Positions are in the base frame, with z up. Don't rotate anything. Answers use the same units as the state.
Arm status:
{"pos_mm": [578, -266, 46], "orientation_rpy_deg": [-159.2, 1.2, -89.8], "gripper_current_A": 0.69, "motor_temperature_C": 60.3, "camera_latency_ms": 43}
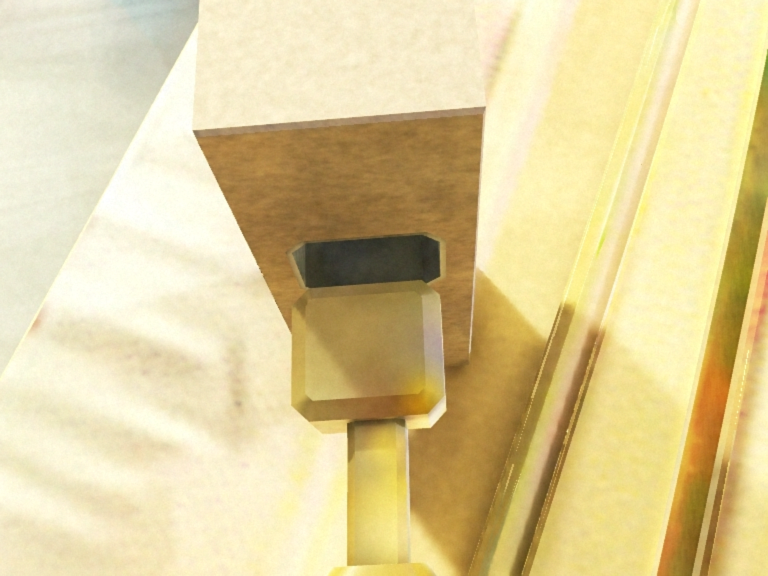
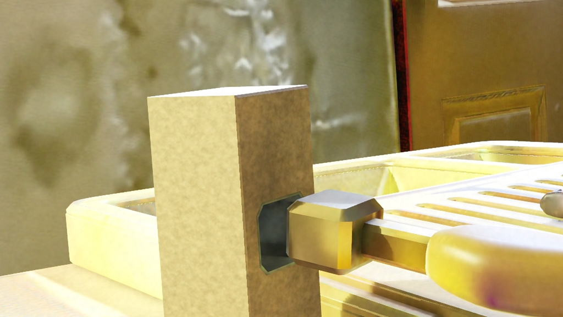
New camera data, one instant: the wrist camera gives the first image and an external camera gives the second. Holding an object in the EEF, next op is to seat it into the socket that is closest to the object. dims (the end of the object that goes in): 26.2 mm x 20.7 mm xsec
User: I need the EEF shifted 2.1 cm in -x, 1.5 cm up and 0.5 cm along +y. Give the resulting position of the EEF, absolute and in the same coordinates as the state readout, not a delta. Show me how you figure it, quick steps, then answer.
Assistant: Now at [578, -266, 46]
Move by [-21, 5, 15]
x: 578 - 21 = 557
y: -266 + 5 = -261
z: 46 + 15 = 61
=> [557, -261, 61]
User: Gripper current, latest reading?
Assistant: 0.69 A
